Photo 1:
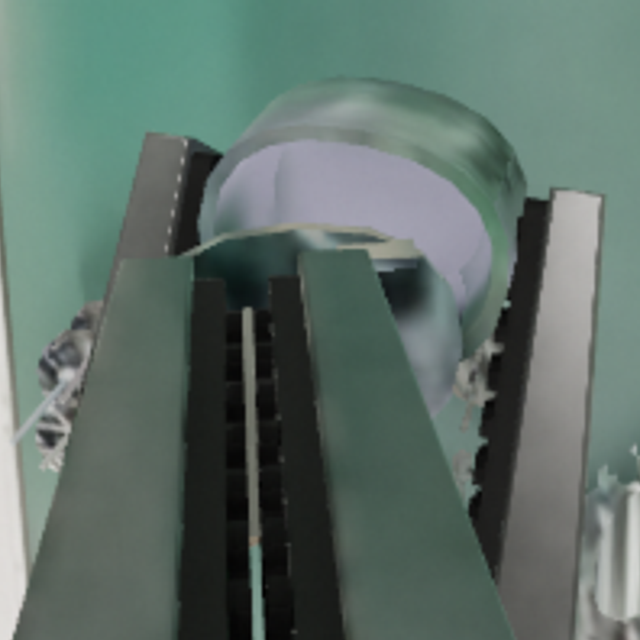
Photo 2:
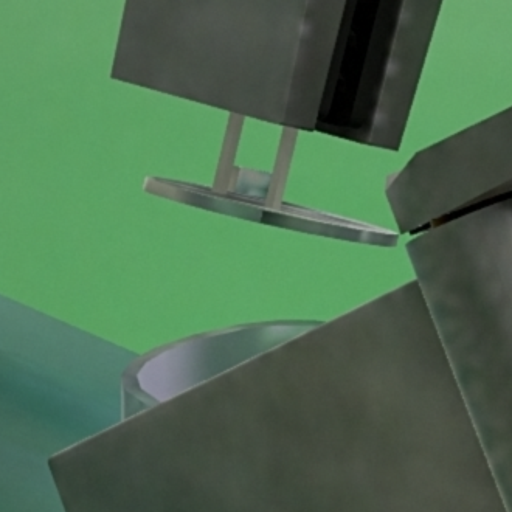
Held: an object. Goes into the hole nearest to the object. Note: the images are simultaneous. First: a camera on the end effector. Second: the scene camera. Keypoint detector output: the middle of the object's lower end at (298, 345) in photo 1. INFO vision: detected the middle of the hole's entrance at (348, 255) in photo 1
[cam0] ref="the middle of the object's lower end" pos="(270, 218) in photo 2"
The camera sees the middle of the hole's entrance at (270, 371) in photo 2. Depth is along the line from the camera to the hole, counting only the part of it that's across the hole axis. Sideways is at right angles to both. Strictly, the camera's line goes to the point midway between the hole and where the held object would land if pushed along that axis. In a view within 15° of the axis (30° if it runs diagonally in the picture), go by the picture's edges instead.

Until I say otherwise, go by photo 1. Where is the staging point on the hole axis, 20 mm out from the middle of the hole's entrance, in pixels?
(276, 388)
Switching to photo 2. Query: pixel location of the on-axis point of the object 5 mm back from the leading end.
(283, 163)
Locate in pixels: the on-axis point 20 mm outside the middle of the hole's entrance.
(271, 160)
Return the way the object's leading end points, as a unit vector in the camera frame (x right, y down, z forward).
[-0.23, 0.97, 0.01]
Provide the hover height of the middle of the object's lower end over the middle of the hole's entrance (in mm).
14.6
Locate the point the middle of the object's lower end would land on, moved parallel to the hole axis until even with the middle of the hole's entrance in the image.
(269, 371)
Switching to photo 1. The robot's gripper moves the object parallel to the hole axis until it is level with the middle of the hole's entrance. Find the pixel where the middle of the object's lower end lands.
(347, 253)
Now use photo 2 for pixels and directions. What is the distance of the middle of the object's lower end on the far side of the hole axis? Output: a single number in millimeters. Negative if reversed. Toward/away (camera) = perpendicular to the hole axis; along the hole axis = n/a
0.1
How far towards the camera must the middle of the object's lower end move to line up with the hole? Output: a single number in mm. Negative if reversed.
0.1
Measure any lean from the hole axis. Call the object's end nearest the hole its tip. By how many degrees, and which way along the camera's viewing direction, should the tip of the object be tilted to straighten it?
15.4° away from the camera
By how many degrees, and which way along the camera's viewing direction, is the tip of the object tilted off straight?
15.4° toward the camera
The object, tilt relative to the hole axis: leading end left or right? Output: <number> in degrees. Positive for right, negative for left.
-12.9
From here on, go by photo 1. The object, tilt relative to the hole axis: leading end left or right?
Left
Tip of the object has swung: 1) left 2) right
1
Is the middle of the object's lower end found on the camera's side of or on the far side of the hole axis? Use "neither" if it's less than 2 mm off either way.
neither
